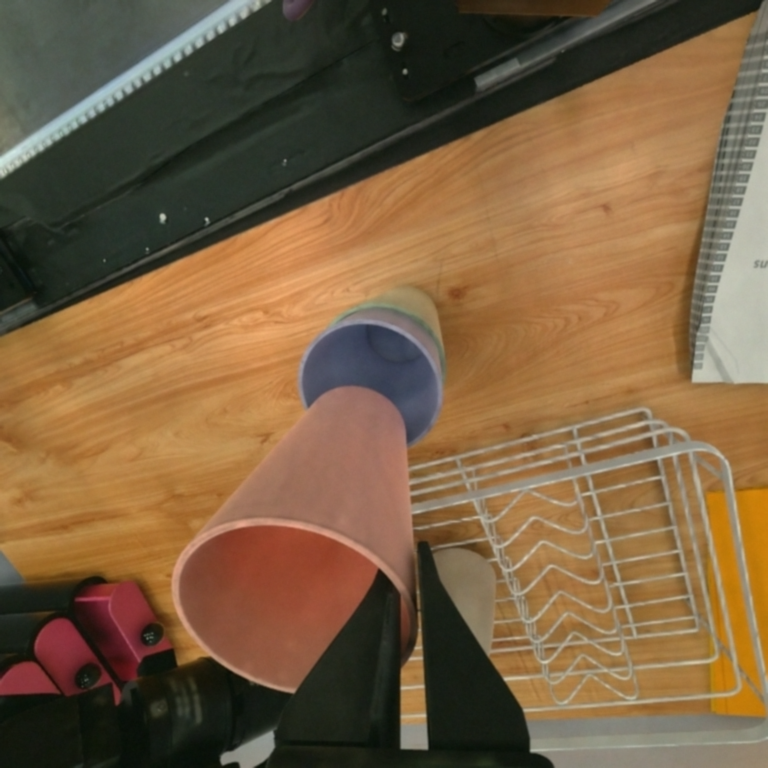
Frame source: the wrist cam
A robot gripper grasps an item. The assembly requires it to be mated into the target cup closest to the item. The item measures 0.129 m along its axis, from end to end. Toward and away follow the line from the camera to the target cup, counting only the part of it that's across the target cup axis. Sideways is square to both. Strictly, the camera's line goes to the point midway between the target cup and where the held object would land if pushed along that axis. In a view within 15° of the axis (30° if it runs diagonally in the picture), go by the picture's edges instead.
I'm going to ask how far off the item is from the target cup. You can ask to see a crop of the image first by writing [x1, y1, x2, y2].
[180, 290, 590, 700]
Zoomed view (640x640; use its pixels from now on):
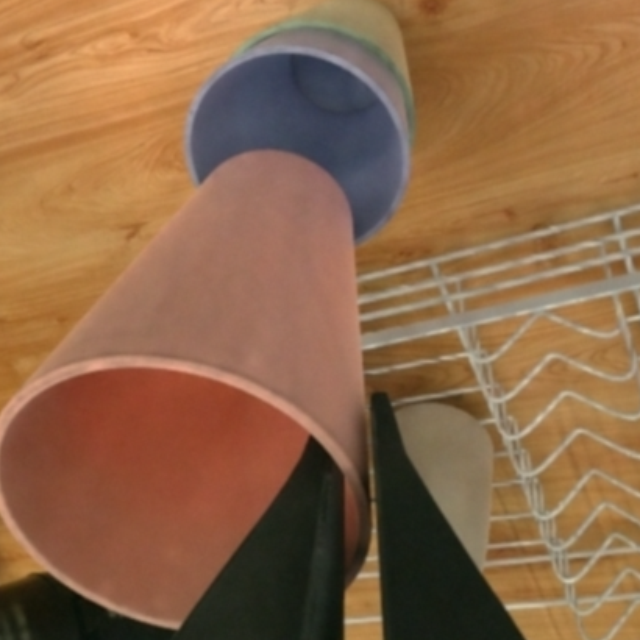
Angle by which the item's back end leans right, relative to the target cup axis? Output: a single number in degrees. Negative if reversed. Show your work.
Leading end at [274, 217]
50 mm back along its center line: [248, 295]
If it were straight, that would be at [238, 292]
The difference has a component of 10.6 px right
At about 3.06 px/mm, that's 10.6 / 3.06 = 3.5 mm
Its back end leans asin(3.5 / 50) = 4° that way, so its leading end points left
So: 4
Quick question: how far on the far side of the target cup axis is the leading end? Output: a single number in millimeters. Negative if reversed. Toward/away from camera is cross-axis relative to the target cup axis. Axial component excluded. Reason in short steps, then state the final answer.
Leading end at [274, 217], target cup at [294, 158]
Gap along the axis ≈ 2.9 mm
Pushed straight in, it lands at [276, 214]
Its miss has a component of 57.9 px away from the camera
Scale that way ≈ 2.25 px/mm
Offset = 57.9 / 2.25 = 25.7 mm
So: 25.7
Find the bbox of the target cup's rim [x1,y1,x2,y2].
[190, 53, 401, 251]
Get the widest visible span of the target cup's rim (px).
216 px
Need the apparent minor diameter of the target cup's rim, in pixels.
191 px
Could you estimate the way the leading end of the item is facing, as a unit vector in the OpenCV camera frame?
[0.11, -0.42, 0.90]
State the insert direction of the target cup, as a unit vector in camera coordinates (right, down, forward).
[0.18, -0.39, 0.90]
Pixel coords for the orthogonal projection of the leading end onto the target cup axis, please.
[292, 161]
